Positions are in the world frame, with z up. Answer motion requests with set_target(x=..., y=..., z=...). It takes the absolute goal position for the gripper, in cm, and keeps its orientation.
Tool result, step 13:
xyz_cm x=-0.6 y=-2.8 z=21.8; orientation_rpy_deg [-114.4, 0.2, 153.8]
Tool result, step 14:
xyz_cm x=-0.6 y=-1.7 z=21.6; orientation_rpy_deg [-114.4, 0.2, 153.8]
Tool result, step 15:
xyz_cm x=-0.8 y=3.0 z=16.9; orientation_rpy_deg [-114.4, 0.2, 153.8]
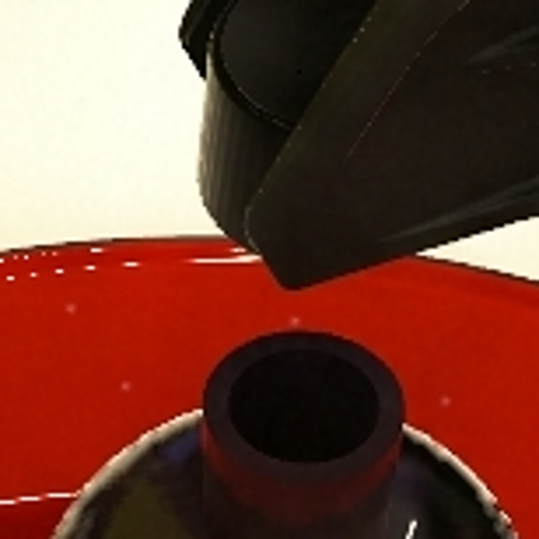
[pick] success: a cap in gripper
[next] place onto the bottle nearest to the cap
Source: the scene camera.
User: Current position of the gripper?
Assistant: x=-0.8 y=3.0 z=16.9
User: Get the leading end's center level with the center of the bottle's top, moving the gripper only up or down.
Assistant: set_target(x=-0.8, y=3.0, z=14.3)
